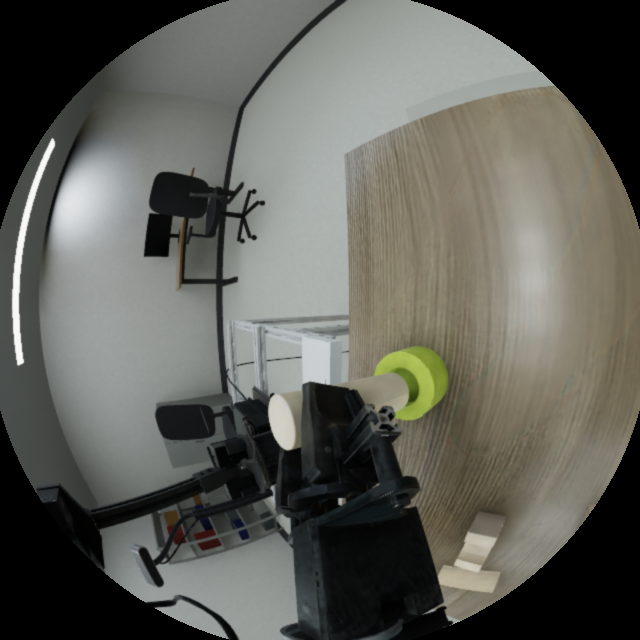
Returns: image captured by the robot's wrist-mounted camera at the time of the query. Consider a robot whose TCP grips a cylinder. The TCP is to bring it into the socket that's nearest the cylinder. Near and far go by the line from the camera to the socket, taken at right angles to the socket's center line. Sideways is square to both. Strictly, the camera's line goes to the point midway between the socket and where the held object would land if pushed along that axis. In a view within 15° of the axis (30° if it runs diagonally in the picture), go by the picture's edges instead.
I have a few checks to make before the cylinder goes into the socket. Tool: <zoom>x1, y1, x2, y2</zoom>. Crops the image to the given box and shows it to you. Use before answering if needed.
<zoom>230, 300, 470, 540</zoom>
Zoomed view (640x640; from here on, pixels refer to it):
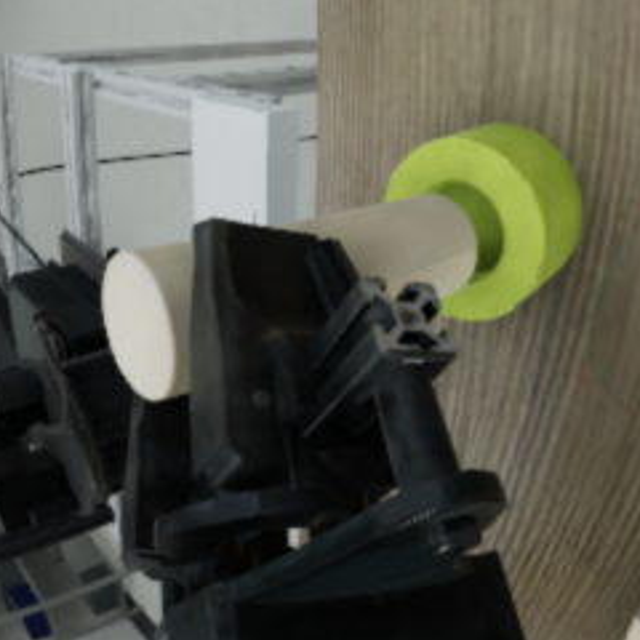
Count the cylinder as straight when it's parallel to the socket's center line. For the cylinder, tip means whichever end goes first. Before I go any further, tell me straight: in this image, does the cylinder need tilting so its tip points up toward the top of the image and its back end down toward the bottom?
Yes
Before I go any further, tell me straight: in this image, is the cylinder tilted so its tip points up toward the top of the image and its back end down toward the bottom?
No
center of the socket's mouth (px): [456, 233]
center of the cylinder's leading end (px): [434, 244]
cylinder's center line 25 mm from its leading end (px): [374, 264]
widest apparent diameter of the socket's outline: 106 px
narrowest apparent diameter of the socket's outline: 88 px
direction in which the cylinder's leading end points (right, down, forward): [0.81, 0.02, 0.59]
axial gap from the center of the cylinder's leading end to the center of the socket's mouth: 11.2 mm
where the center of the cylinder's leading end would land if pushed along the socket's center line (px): [455, 233]
